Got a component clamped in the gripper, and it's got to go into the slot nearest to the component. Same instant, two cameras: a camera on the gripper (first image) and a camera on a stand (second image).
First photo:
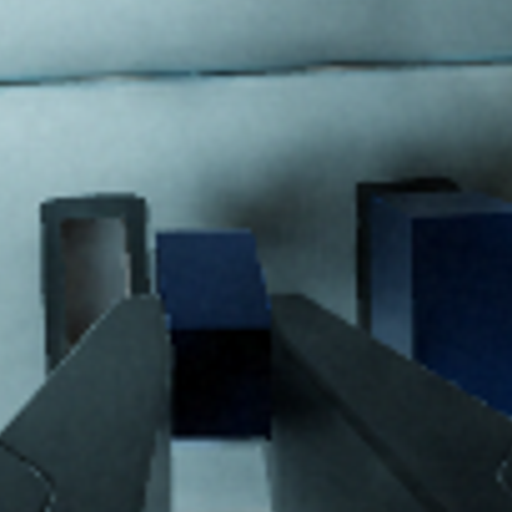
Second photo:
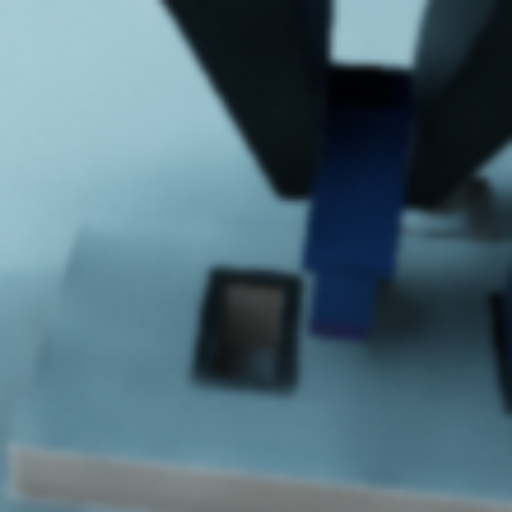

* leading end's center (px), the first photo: [193, 314]
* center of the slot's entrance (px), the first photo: [97, 303]
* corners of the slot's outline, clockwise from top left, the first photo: [60, 219], [126, 216], [133, 386], [68, 389]
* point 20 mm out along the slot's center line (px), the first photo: [102, 350]
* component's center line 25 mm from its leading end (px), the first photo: [220, 381]
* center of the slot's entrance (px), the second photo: [249, 326]
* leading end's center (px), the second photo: [341, 291]
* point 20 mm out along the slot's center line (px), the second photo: [264, 183]
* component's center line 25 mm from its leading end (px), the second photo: [369, 94]
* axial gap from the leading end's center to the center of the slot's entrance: 6.6 mm
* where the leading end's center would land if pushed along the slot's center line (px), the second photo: [333, 336]
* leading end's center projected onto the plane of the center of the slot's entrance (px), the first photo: [187, 300]
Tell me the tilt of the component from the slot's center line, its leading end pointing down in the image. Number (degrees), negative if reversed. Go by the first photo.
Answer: 0
